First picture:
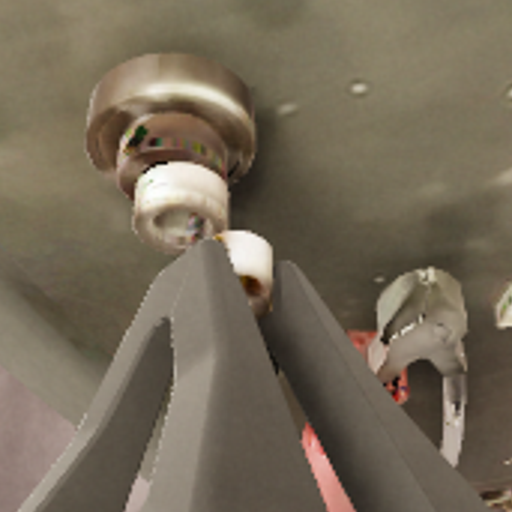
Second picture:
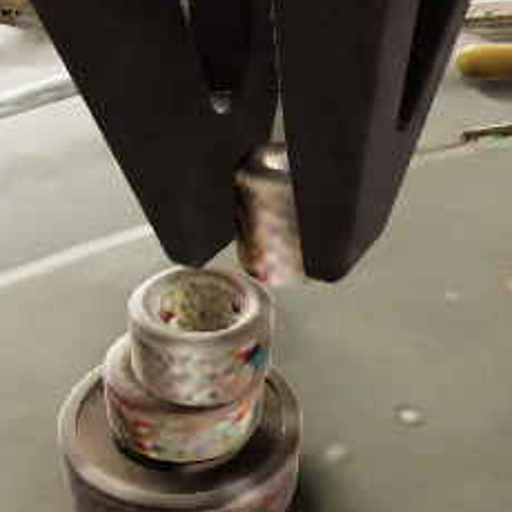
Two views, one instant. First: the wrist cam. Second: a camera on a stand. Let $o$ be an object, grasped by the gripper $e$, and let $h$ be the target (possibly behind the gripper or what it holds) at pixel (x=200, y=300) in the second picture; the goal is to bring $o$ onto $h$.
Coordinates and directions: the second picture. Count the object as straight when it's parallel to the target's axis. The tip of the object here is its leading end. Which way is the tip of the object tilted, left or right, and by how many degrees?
Right, 4 degrees
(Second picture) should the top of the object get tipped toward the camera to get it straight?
yes
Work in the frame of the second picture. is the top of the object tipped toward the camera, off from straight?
no
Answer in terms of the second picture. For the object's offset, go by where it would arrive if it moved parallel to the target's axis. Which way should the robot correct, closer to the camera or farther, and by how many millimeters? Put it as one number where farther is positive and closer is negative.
-2.5 mm
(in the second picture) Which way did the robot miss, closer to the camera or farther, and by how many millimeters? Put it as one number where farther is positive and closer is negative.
+2.5 mm
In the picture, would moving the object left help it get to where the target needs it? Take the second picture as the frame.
Yes
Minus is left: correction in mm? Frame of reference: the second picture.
-9.2 mm
